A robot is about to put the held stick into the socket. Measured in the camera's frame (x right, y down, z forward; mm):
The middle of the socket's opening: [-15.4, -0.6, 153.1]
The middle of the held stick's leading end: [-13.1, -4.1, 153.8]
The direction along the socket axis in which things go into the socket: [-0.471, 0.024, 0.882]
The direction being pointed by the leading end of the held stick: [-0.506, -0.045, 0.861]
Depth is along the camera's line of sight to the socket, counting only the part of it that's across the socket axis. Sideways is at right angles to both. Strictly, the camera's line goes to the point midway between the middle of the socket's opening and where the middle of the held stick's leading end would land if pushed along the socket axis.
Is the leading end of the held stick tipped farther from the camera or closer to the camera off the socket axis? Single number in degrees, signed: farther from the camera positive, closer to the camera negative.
-2
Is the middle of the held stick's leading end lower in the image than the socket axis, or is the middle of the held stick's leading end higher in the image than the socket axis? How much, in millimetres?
Higher, 3.3 mm
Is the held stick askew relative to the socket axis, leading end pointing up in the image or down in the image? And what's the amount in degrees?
Up, 4 degrees
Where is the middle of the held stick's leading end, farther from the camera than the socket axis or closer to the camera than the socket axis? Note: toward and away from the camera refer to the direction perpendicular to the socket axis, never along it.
Farther
